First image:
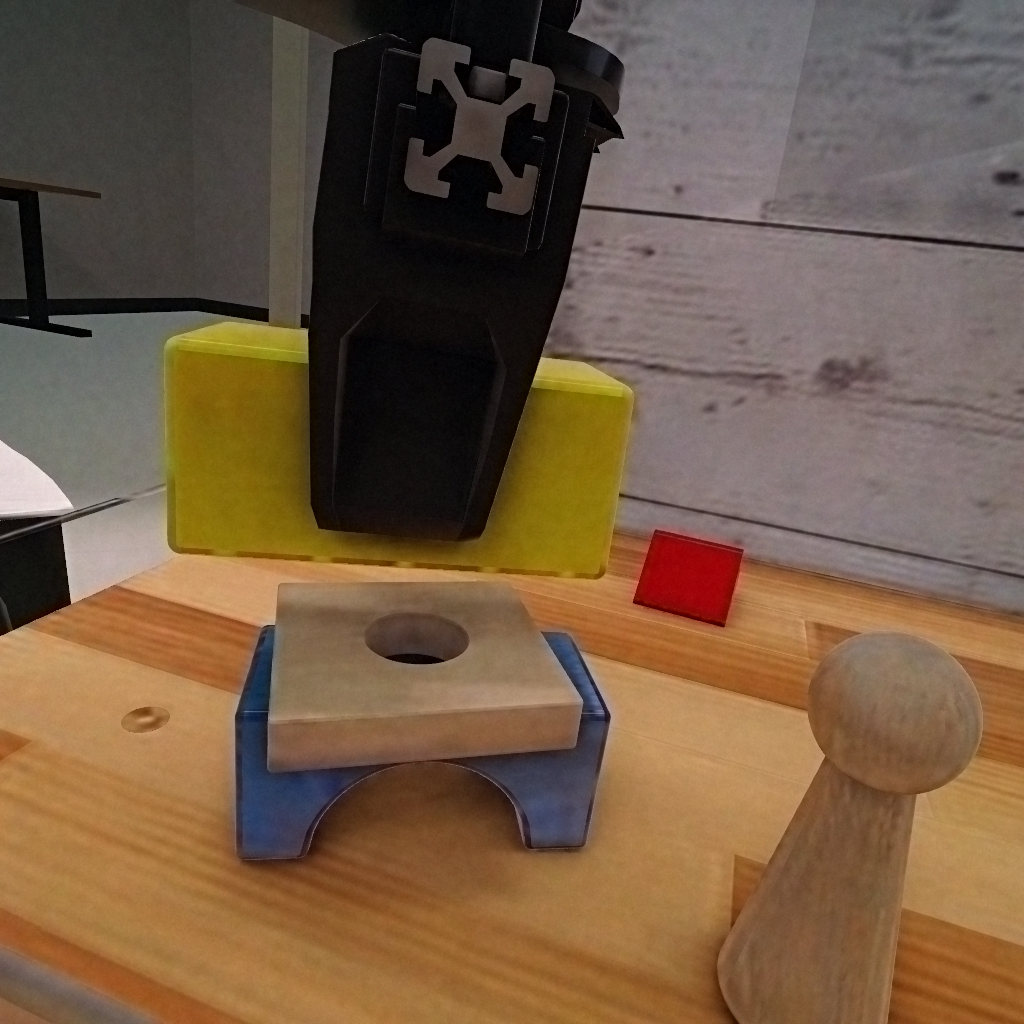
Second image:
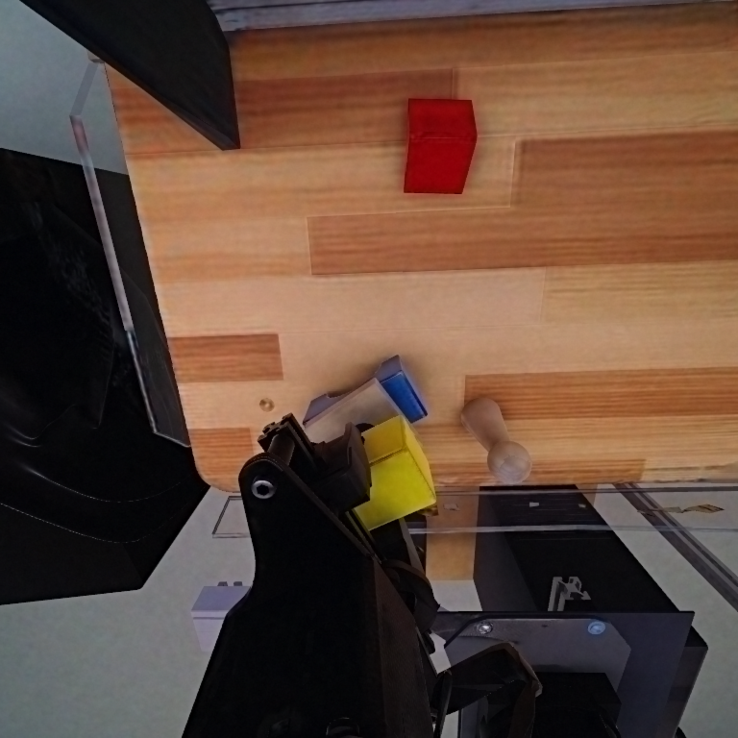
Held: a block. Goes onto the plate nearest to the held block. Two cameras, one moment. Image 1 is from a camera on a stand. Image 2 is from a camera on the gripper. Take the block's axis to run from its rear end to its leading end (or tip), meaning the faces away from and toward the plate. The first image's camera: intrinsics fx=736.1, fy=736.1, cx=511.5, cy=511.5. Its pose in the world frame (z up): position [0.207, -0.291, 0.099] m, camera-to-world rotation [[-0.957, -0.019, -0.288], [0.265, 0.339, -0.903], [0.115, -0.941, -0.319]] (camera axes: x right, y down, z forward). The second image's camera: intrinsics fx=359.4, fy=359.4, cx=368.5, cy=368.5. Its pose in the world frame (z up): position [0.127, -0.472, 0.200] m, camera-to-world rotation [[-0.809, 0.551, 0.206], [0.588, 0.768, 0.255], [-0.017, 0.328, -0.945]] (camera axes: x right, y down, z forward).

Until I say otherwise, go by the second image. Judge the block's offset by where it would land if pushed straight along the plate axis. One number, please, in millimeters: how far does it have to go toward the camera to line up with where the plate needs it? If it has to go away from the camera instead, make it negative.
+3 mm
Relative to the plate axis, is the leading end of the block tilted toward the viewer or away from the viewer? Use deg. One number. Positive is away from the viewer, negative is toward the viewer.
1
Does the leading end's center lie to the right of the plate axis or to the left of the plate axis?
Left
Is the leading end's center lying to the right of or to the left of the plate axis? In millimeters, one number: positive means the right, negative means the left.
-2
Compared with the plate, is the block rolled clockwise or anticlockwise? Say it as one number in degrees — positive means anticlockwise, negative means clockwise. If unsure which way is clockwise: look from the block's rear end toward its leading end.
-8
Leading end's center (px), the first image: [398, 536]
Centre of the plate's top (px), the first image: [414, 635]
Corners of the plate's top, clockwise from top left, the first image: [274, 581], [510, 579], [587, 702], [266, 721]
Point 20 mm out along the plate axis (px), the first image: [423, 523]
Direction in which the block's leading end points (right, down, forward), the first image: [-0.12, 0.95, 0.30]
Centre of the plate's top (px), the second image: [363, 438]
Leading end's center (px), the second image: [356, 464]
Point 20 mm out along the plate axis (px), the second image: [362, 461]
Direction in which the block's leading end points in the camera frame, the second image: [0.02, -0.30, 0.95]
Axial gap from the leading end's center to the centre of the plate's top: 18 mm
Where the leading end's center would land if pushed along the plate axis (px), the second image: [358, 444]
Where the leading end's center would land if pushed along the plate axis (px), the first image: [391, 638]
